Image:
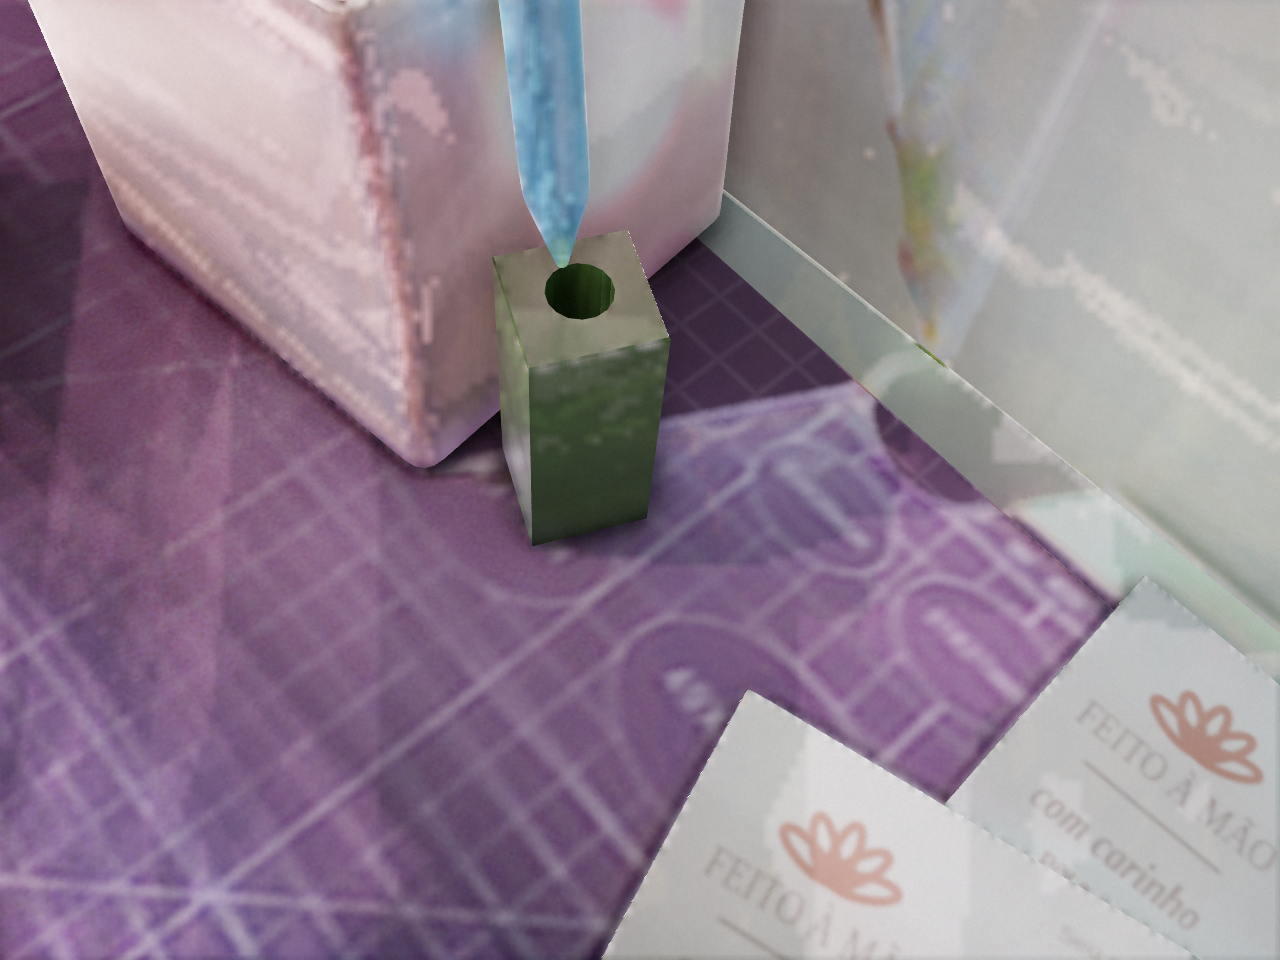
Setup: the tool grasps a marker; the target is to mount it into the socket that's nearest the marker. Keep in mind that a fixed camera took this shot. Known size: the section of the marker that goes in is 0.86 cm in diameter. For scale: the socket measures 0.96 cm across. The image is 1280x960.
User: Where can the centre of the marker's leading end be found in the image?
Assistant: (562, 263)
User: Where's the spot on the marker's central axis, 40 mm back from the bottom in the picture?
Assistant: (542, 27)
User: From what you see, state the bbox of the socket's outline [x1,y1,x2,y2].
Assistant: [544, 263, 615, 319]
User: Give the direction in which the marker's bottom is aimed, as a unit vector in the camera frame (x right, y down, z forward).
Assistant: [0.01, 0.51, 0.86]
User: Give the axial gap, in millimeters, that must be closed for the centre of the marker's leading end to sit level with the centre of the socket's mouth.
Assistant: 5 mm
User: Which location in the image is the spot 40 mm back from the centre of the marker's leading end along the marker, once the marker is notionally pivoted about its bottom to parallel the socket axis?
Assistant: (565, 32)
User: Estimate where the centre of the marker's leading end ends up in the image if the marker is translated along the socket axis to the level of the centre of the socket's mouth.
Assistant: (561, 286)
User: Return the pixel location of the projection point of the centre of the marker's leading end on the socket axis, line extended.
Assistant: (580, 268)
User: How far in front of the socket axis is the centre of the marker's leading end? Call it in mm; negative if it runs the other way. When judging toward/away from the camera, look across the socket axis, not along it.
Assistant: -1
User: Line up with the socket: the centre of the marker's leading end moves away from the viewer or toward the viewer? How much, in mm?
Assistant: Toward, 1 mm
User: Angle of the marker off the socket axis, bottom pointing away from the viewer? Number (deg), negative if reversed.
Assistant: -1
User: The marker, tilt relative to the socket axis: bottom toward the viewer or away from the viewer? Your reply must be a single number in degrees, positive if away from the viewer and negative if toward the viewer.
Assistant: -1
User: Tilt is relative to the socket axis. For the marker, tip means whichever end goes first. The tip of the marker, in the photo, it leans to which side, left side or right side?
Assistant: right
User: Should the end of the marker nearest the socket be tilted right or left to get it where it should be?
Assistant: left
